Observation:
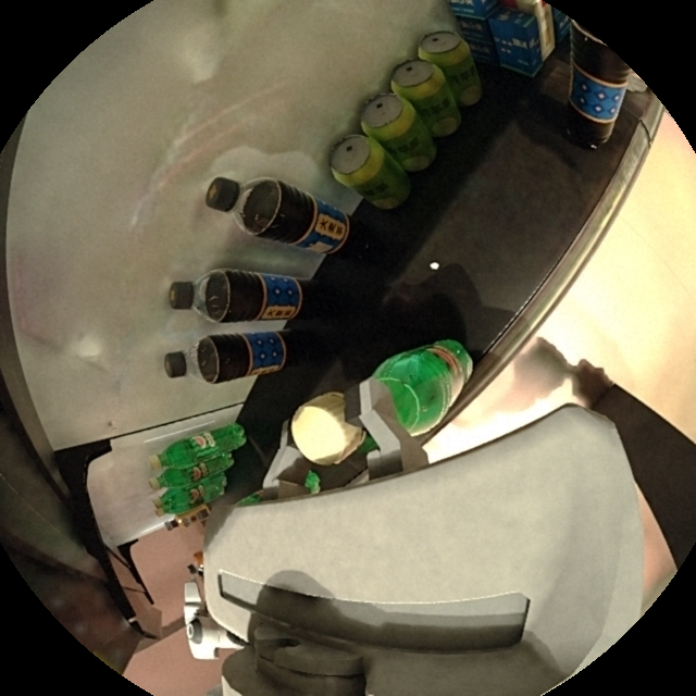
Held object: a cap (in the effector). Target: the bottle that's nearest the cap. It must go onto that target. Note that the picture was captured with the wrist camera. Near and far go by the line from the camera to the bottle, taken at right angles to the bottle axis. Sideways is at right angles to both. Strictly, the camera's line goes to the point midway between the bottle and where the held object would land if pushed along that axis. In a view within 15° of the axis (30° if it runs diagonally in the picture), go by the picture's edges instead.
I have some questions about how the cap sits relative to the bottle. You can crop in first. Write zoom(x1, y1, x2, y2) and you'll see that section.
zoom(280, 350, 400, 470)
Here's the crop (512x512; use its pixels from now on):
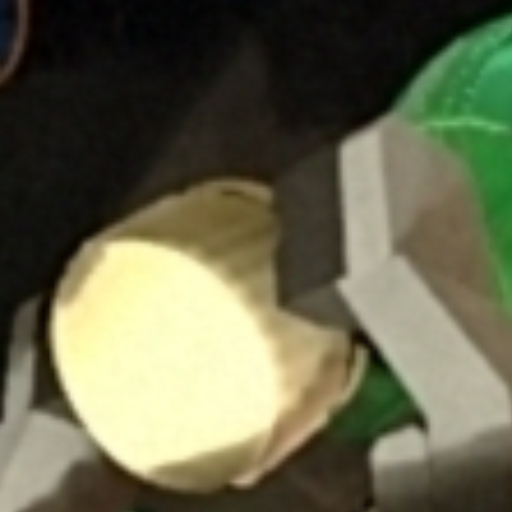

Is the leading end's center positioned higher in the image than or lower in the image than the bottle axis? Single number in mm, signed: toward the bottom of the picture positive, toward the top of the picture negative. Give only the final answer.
-8.3

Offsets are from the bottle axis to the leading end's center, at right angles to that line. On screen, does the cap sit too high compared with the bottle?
Yes
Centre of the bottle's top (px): [324, 345]
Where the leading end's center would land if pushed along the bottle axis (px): [290, 285]
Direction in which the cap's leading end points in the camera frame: [0.50, -0.13, 0.86]
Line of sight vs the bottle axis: 38.5 degrees
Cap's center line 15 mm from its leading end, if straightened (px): [168, 351]
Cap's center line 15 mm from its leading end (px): [174, 357]
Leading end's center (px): [249, 307]
